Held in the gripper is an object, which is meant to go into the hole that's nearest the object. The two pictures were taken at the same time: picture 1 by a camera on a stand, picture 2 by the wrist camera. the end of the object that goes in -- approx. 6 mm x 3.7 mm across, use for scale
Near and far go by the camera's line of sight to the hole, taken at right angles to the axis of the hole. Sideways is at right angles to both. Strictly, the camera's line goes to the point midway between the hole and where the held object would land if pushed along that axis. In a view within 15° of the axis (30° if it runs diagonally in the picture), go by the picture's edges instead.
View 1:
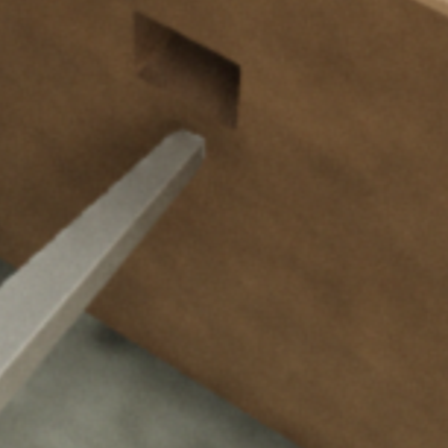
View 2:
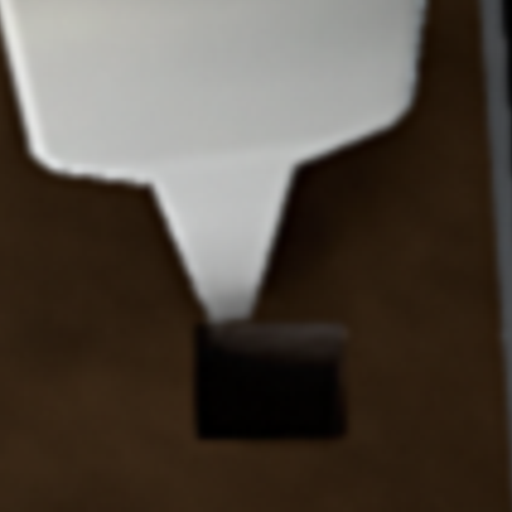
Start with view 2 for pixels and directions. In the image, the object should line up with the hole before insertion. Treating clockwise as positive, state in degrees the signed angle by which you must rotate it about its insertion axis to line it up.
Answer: +7°
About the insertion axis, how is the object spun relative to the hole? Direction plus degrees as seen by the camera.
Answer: CCW 7°
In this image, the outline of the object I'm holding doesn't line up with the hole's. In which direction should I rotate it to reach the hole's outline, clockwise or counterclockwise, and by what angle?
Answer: Clockwise, 7°.
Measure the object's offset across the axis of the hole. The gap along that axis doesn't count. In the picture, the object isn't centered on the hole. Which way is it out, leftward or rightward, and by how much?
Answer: Leftward, 2.9 mm
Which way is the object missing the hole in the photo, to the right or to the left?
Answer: It's missing it to the left.
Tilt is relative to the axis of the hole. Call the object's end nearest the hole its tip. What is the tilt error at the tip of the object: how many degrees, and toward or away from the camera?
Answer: 5° away from the camera
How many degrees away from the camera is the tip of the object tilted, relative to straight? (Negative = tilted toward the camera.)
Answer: 5°
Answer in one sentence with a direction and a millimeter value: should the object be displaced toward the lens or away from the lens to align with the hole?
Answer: It should be displaced 4.4 mm toward the lens.
